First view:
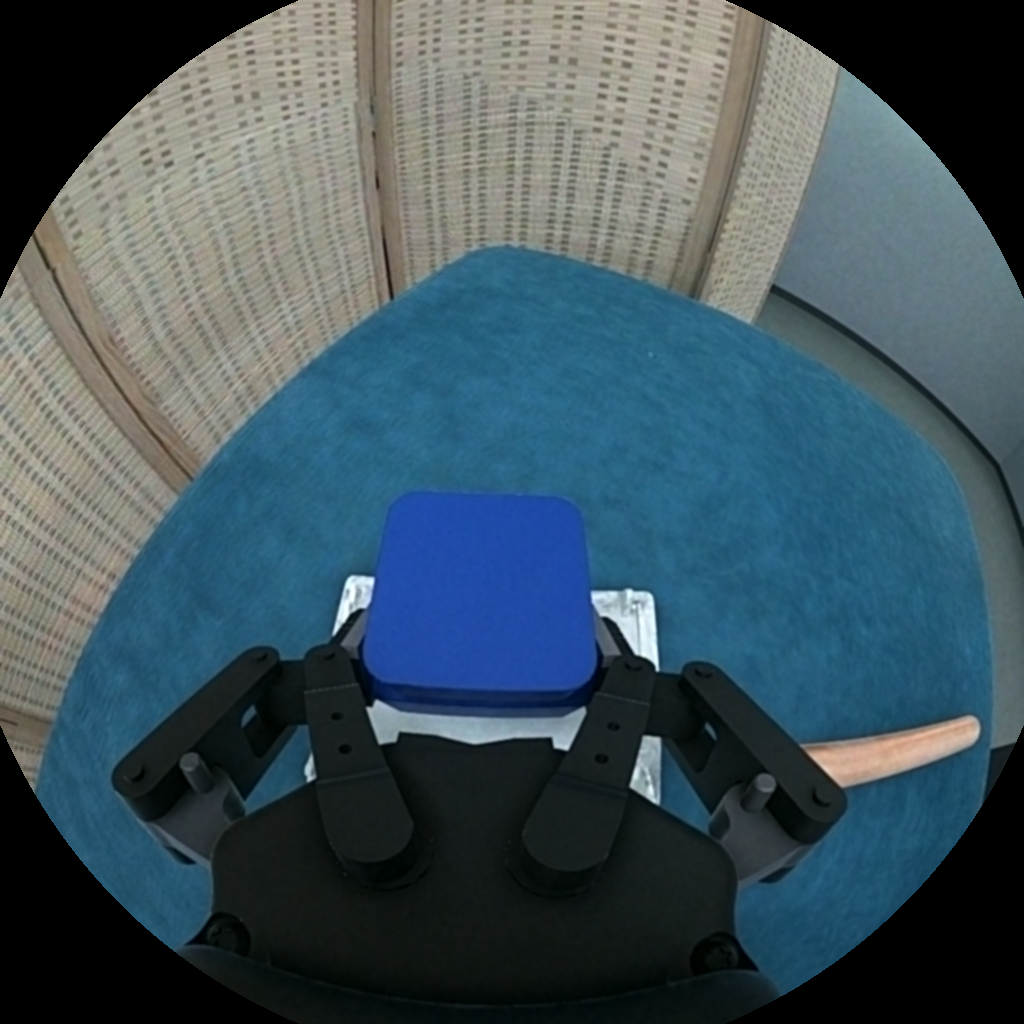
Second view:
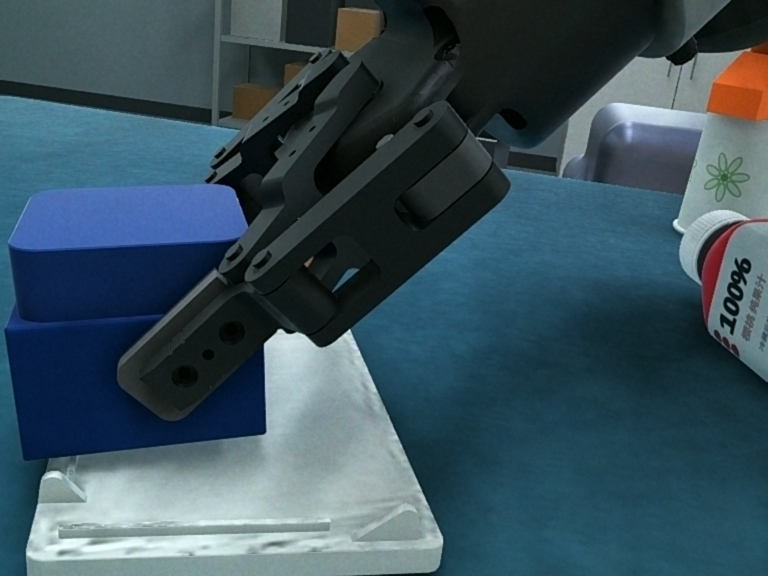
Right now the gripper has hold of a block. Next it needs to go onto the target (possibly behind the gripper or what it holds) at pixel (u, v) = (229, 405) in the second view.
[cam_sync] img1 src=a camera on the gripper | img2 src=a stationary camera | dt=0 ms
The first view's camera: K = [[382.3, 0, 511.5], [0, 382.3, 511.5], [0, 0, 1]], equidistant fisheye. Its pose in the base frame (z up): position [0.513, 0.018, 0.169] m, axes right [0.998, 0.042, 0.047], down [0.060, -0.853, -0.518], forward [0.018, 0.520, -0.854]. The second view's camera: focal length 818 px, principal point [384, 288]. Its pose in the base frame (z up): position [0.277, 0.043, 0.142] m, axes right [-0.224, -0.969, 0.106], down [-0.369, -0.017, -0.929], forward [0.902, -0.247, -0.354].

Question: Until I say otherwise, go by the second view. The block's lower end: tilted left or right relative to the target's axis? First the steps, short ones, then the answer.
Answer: Lower end at [149, 392]
50 mm back along its center line: [136, 236]
If it were straight, that would be at [149, 237]
The difference has a component of 13.8 px left
At about 3.67 px/mm, that's 13.8 / 3.67 = 3.8 mm
Its upper end leans asin(3.8 / 50) = 4° that way, so its lower end points right
=> right
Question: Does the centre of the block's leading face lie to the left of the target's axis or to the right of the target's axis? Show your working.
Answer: Lower end at [149, 392], target at [229, 405]
Gap along the axis ≈ 6.8 mm
Pushed straight on, it lands at [149, 412]
Its miss has a component of 80.2 px left
Scale that way ≈ 3.27 px/mm
Offset = 80.2 / 3.27 = 24.5 mm
=> left
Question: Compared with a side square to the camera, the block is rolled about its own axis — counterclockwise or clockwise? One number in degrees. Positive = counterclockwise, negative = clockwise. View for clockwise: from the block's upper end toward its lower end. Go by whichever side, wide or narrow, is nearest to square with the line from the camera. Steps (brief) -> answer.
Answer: Across its lower end, its midline runs from [37, 403] to [254, 382]
Square to the camera, that would run from [36, 405] to [253, 381]
So it's rolled about 2° clockwise
=> -2
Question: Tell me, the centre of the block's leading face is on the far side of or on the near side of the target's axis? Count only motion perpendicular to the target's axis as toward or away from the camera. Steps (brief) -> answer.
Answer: Lower end at [149, 392], target at [229, 405]
Gap along the axis ≈ 6.8 mm
Pushed straight on, it lands at [149, 412]
Its miss has a component of 6.3 px to the near side
Scale that way ≈ 1.6 px/mm
Offset = 6.3 / 1.6 = 3.9 mm
=> near side
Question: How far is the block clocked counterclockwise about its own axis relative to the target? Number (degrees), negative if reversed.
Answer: +2
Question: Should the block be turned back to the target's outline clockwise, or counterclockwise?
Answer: clockwise
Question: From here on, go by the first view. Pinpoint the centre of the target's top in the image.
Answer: [488, 701]
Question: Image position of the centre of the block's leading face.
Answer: [483, 639]
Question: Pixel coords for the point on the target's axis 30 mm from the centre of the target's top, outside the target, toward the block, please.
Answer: [487, 696]
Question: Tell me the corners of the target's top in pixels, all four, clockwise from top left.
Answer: [340, 572], [653, 591], [661, 811], [307, 789]
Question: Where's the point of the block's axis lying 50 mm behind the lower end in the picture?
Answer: [482, 590]
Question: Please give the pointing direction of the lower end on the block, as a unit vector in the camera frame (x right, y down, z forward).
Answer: [-0.06, 0.58, 0.81]
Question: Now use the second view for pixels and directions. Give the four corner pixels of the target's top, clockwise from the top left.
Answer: [85, 312], [344, 314], [447, 544], [16, 572]
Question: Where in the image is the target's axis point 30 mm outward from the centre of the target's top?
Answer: [233, 319]
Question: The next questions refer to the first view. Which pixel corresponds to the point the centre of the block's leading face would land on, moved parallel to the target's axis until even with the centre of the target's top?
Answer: [483, 642]
